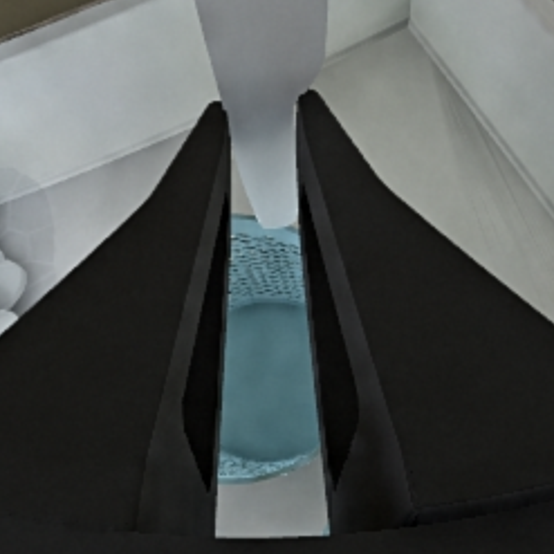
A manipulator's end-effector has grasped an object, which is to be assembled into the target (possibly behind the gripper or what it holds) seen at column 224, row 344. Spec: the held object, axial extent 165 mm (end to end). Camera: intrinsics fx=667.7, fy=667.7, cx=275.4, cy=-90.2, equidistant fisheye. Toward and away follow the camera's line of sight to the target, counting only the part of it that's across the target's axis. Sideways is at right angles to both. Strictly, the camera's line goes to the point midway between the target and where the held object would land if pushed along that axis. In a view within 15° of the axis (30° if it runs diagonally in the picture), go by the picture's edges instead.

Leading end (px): (278, 224)
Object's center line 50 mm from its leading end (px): (273, 176)
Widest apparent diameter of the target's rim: 278 px
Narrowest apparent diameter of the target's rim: 258 px
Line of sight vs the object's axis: 12.5 degrees
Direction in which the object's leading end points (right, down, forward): [0.03, 0.63, 0.77]

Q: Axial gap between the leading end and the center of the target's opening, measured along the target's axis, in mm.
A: Unclear from nearly end-on: probably 15 to 38 mm. A look from the side would help.
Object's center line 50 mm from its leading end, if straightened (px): (253, 152)
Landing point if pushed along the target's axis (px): (288, 251)

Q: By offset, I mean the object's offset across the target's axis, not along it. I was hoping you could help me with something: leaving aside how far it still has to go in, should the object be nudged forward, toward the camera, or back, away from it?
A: forward

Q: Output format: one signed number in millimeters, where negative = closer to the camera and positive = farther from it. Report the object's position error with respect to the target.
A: 16.3

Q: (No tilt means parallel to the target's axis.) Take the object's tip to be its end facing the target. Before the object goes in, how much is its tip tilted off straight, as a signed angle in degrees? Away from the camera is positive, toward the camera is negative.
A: +8.3°

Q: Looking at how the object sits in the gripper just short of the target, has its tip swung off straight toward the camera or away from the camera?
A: Its tip has swung 8.3° away from the camera.

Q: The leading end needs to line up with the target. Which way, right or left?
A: Left
